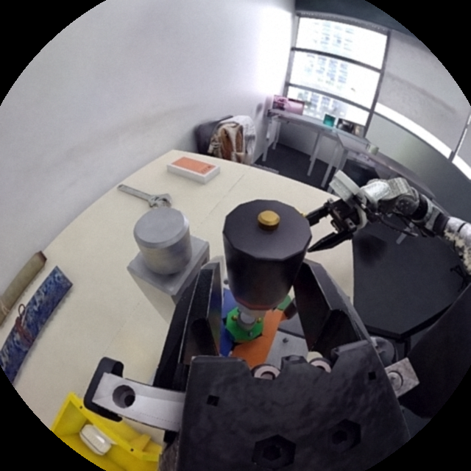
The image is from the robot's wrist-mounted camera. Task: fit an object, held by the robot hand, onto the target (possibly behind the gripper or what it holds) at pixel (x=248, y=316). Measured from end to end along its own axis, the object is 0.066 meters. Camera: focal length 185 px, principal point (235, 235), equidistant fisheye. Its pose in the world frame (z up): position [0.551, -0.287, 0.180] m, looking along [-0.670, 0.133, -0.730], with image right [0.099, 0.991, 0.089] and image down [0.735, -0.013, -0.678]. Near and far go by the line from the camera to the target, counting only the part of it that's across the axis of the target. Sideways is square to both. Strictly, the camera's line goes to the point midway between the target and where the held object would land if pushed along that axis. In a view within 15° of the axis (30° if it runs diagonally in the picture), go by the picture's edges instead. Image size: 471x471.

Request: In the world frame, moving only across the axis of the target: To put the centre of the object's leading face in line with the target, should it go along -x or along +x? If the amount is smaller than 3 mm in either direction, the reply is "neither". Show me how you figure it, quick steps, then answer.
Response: Move right ≈ 0.1 mm, along [0.53, 0.85, 0.00]
Move to the far side ≈ -7.0 mm, along [-0.85, 0.53, 0.00]
x: 0.1 × 0.53 + -7.0 × -0.85 = 6.0 mm
=> +x
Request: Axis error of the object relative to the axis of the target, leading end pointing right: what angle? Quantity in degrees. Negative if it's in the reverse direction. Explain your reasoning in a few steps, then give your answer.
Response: Leading end at (257, 295)
50 mm back along its center line: (265, 244)
If it were straight, that would be at (279, 246)
The difference has a component of 13.6 px left
At about 2.33 px/mm, that's 13.6 / 2.33 = 5.8 mm
Its upper end leans asin(5.8 / 50) = 7° that way, so its leading end points right
=> +7
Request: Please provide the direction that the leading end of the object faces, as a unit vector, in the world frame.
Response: [0.03, 0.12, -0.99]
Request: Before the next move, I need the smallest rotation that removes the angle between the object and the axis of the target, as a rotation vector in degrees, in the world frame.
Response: [-7, 2, 0]
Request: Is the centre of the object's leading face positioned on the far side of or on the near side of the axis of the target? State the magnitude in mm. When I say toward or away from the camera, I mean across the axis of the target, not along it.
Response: far side, 7.0 mm
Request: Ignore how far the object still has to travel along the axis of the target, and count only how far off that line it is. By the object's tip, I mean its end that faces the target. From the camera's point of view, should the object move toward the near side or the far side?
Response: Toward the near side.
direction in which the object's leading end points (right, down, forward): [0.03, 0.70, 0.72]
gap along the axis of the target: 23.4 mm
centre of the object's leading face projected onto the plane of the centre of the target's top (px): (251, 308)
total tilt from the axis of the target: 7°
